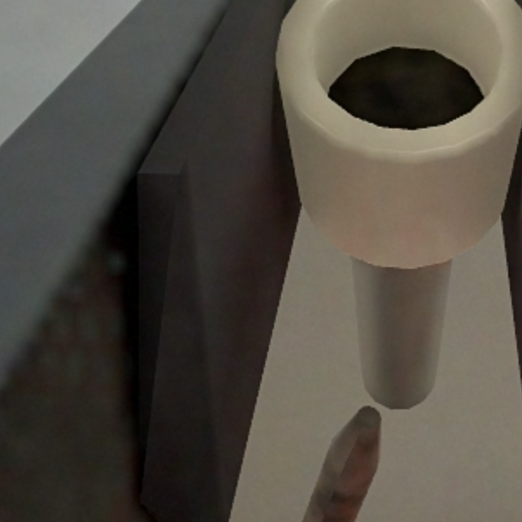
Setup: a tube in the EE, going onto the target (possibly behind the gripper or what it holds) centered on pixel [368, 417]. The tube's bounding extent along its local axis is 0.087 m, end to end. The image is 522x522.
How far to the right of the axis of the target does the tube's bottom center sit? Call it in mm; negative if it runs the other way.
+1.9
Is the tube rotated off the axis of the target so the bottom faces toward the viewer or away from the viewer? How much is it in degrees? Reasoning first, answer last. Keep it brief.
If it were straight, the tube would be seen about 35° from end-on
It's seen about 17° from end-on
Its top leans 35 - 17 = 18° toward the viewer, so its bottom points away from the viewer
=> 18° away
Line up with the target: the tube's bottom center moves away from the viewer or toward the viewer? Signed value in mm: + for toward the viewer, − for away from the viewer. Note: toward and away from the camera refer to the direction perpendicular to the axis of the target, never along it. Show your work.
Bottom at x=399, y=371, target at x=368, y=417
Gap along the axis ≈ 4.9 mm
Pushed straight on, it lands at x=392, y=388
Its miss has a component of 36.1 px away from the viewer
Scale that way ≈ 5.46 px/mm
Offset = 36.1 / 5.46 = 6.6 mm
=> +6.6
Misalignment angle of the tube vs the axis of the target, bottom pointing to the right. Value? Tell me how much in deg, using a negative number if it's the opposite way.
+6
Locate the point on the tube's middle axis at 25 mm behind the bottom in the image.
x=400, y=316
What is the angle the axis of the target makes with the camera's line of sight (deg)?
32
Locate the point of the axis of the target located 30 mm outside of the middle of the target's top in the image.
x=412, y=304
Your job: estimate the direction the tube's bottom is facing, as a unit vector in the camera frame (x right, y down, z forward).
[-0.05, 0.55, 0.83]
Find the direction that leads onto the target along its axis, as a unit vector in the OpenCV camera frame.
[-0.25, 0.73, 0.63]
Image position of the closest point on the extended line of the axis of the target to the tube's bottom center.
x=374, y=400
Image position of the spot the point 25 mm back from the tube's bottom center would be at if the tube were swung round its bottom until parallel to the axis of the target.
x=438, y=275
